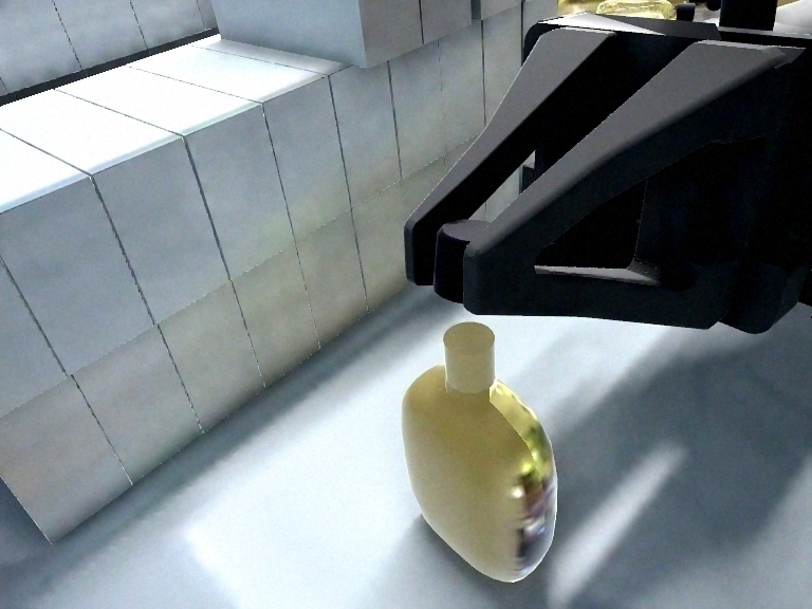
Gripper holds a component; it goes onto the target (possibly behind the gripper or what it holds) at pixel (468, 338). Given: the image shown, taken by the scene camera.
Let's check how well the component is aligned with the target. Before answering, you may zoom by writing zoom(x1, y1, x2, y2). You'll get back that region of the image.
zoom(380, 180, 600, 400)
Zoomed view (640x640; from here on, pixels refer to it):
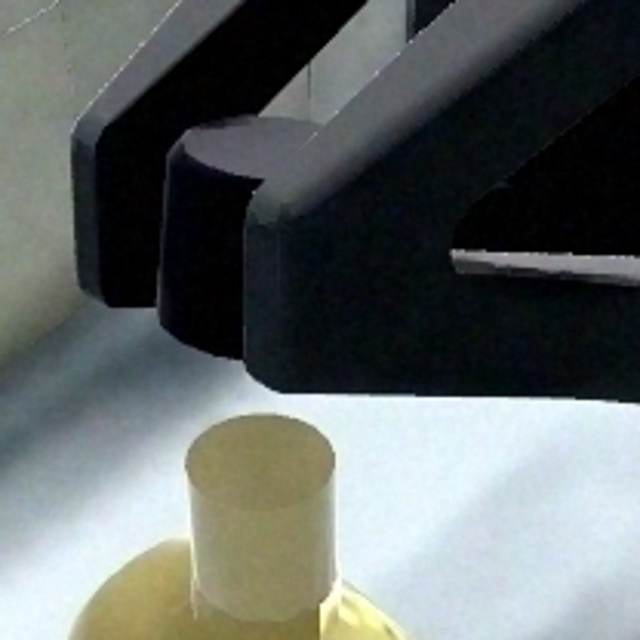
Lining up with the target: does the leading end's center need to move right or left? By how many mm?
0 mm
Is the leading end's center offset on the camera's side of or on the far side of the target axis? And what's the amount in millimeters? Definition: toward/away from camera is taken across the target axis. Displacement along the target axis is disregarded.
far side, 3 mm
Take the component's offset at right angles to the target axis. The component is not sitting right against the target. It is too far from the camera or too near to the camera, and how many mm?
Too far from the camera, by 3 mm.
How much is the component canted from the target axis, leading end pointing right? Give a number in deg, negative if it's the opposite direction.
-8
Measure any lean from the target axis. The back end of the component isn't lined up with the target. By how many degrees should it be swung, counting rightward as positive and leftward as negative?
-8°
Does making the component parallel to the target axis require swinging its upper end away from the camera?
no
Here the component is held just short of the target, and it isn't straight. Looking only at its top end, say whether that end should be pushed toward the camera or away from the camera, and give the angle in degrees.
Toward the camera, 11°
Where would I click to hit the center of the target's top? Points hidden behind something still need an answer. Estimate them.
[259, 460]
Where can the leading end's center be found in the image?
[256, 323]
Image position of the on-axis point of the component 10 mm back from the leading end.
[268, 199]
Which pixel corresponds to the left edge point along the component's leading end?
[155, 316]
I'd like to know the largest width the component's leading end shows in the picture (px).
205 px
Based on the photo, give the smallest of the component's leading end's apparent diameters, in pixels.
87 px
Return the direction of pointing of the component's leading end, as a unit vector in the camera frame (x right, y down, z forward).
[-0.04, 0.89, 0.45]
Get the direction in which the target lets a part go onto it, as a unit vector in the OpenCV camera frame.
[0.10, 0.79, 0.61]
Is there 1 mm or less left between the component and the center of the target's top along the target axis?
no
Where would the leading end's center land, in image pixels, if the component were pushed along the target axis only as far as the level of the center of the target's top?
[262, 433]
